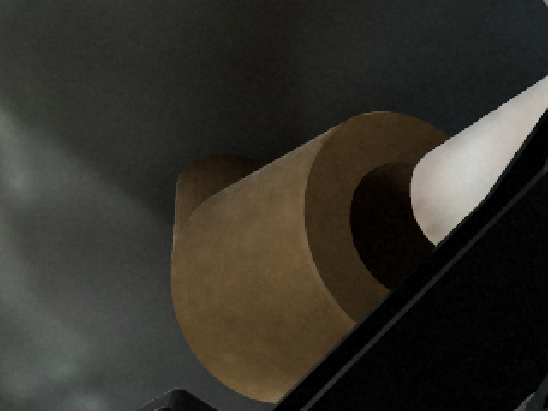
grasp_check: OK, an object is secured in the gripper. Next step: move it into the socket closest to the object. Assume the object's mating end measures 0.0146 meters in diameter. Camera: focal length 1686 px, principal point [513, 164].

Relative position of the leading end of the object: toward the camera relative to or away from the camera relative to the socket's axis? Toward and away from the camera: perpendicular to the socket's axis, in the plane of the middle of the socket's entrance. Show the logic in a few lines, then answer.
Leading end at [453, 206], socket at [409, 229]
Gap along the axis ≈ 15.0 mm
Pushed straight in, it lands at [377, 241]
Its miss has a component of 33.8 px toward the camera
Scale that way ≈ 6.56 px/mm
Offset = 33.8 / 6.56 = 5.2 mm
Final answer: Toward
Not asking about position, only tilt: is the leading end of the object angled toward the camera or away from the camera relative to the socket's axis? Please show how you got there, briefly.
Leading end at [453, 206]
10 mm back along its center line: [510, 176]
If it were straight, that would be at [509, 181]
The difference has a component of 3.4 px away from the camera
At about 6.78 px/mm, that's 3.4 / 6.78 = 0.5 mm
Its back end leans asin(0.5 / 10) = 3° that way, so its leading end points toward the camera
Final answer: Toward
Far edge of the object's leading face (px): [491, 189]
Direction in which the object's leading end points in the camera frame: [-0.64, 0.35, 0.69]
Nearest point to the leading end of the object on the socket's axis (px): [485, 194]
